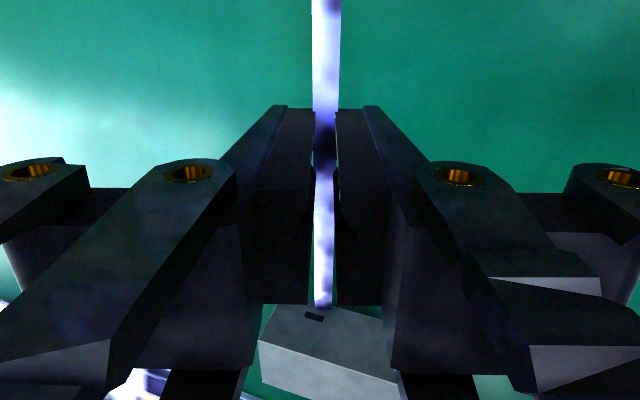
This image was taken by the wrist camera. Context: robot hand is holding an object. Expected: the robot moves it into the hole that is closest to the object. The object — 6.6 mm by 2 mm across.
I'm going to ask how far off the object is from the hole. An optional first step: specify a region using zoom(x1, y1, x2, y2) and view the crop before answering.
zoom(270, 240, 370, 340)
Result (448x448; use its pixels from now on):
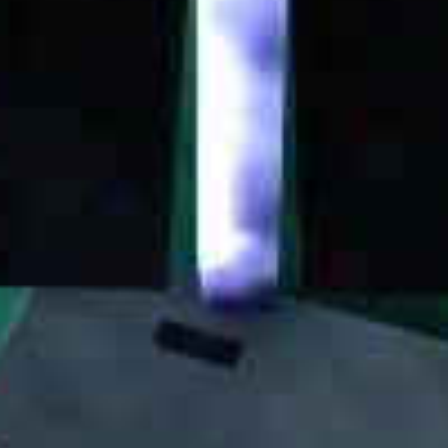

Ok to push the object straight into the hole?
Not yet. Twist the object 16 degrees clockwise, as seen from its tail end. Shift the object 3 mm left and 4 mm closer to the camera. Then guide it straight in.

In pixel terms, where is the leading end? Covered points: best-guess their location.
[238, 304]

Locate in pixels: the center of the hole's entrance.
[198, 344]

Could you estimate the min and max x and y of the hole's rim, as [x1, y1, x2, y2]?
[151, 319, 244, 369]

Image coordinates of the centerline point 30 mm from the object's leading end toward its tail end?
[241, 54]

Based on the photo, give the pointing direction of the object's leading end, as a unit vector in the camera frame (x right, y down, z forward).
[0.00, 0.80, 0.59]

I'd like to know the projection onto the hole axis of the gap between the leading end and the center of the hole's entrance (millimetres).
1 mm

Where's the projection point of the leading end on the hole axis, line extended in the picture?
[198, 339]

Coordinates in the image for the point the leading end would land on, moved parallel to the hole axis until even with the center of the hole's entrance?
[238, 308]

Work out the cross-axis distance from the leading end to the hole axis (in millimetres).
5 mm
